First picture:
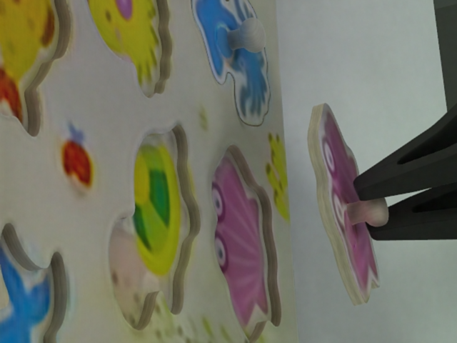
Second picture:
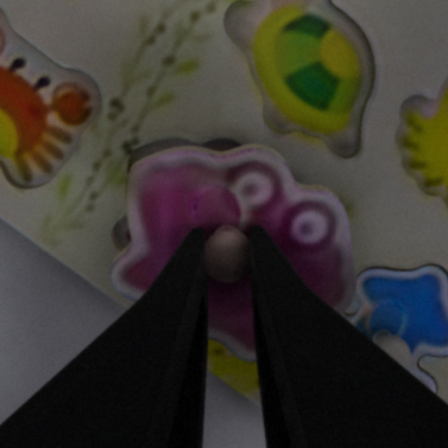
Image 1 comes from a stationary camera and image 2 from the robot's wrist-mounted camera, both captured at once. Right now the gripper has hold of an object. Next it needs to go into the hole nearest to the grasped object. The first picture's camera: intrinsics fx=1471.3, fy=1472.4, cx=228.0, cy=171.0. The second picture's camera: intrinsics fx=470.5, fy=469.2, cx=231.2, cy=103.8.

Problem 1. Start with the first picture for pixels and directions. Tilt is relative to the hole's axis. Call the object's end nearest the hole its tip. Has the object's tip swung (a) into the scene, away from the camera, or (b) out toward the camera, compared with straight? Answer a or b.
b

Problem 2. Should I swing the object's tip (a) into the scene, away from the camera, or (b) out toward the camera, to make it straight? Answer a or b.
a

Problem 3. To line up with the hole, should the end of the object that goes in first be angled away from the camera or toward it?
away

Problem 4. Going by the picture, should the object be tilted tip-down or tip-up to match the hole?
tip-up

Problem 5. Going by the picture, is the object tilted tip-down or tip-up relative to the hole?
tip-down

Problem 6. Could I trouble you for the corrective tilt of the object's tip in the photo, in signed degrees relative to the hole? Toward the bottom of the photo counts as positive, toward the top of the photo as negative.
-3°

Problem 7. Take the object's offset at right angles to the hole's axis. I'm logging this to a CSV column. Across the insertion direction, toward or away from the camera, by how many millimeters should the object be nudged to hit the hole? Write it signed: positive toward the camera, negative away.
-8.0

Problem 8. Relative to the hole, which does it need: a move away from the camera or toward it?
away

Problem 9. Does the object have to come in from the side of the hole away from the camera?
No

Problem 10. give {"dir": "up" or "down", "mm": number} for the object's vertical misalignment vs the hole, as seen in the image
{"dir": "up", "mm": 5.7}
